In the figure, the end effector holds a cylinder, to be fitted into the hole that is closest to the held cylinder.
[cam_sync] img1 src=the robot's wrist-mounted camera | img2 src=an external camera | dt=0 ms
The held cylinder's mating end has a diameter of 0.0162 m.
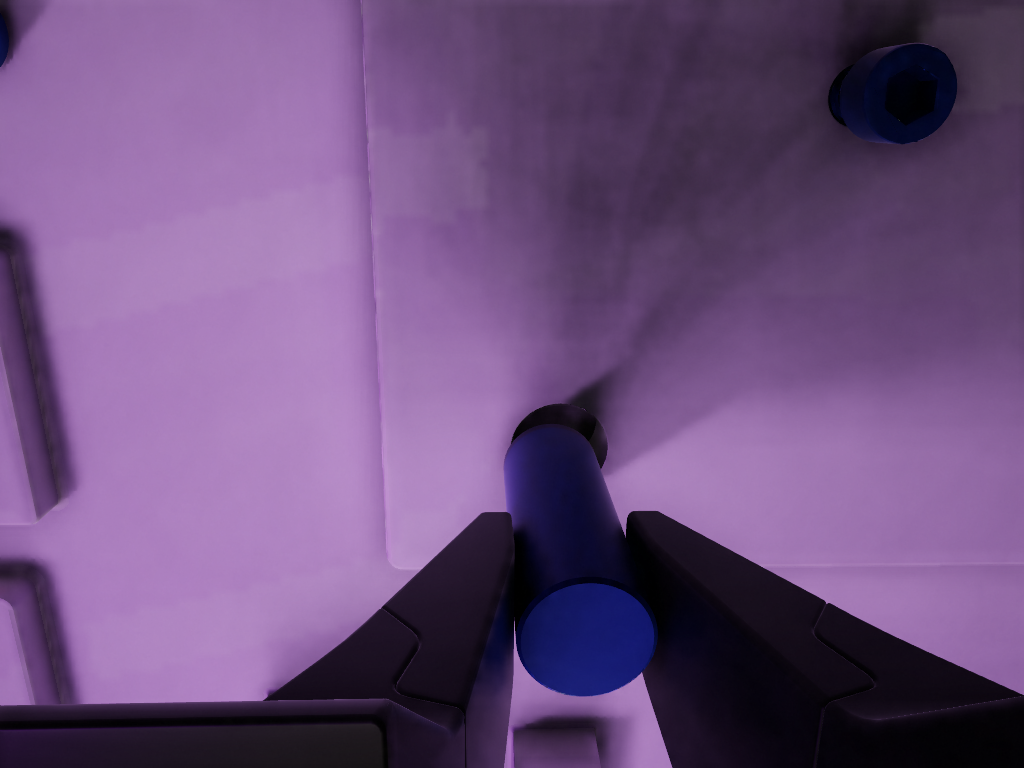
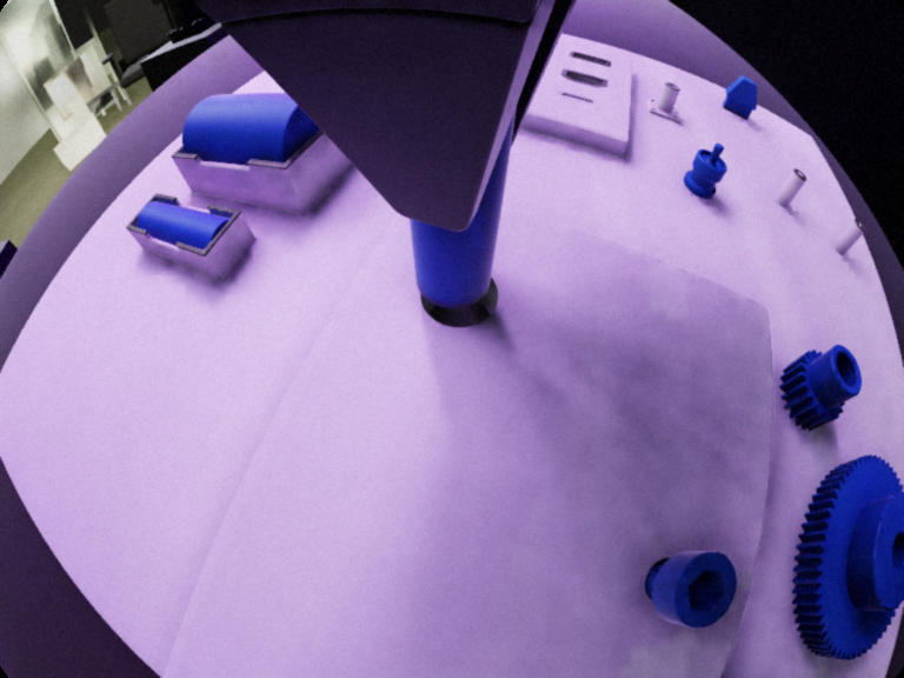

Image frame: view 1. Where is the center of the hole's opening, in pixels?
(559, 449)

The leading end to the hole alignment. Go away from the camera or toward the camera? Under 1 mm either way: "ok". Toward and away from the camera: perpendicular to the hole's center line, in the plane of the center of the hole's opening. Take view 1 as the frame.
toward

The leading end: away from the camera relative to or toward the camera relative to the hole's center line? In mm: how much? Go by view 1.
2 mm away

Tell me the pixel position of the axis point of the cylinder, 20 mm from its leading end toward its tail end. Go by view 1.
(560, 521)

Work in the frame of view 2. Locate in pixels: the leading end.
(453, 278)

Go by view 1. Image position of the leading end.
(549, 466)

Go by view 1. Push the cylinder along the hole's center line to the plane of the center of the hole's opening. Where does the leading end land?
(548, 460)

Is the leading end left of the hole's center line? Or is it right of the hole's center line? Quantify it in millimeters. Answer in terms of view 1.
2 mm left

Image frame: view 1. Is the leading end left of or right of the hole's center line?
left

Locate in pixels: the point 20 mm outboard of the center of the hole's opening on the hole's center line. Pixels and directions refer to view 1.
(571, 503)

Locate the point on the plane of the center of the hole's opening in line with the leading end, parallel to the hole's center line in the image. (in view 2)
(453, 284)

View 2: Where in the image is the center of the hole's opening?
(459, 293)

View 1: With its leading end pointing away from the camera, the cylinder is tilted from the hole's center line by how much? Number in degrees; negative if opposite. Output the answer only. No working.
1

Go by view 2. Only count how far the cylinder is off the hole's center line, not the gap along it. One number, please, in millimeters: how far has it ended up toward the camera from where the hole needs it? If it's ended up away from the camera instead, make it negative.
-2 mm
